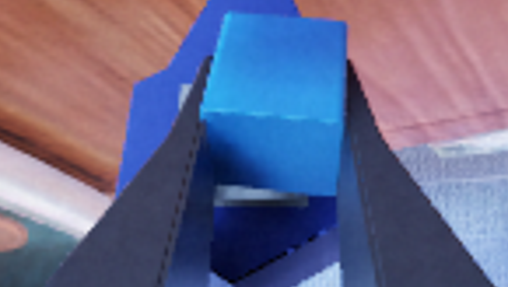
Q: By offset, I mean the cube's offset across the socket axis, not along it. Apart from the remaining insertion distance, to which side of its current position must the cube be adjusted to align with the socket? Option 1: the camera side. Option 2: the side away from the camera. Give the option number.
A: 2
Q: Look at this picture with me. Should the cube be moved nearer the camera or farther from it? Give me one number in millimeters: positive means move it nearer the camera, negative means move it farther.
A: -6.2 mm
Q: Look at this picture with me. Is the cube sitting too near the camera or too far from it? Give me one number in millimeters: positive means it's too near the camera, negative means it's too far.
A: +6.2 mm
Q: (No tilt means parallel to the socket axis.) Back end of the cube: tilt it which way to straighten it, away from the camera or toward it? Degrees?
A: Toward the camera, 9°
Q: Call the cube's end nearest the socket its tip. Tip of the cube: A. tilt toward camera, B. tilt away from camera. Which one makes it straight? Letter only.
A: B
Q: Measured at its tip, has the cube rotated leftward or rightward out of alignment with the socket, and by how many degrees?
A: Leftward, 5°
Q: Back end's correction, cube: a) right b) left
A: b
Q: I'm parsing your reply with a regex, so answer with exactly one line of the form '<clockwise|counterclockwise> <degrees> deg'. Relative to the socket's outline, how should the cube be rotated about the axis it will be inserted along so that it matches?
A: counterclockwise 5 deg
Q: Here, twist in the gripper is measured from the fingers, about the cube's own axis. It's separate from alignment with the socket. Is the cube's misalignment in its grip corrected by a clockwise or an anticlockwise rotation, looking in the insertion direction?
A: Anticlockwise
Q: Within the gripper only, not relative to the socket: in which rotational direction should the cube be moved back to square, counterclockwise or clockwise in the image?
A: Counterclockwise
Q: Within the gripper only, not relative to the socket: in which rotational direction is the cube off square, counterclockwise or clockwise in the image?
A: Clockwise
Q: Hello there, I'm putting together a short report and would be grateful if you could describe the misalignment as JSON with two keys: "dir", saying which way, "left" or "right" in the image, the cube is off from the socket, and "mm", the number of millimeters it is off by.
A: {"dir": "right", "mm": 9.8}
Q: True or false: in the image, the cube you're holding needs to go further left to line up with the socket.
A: True
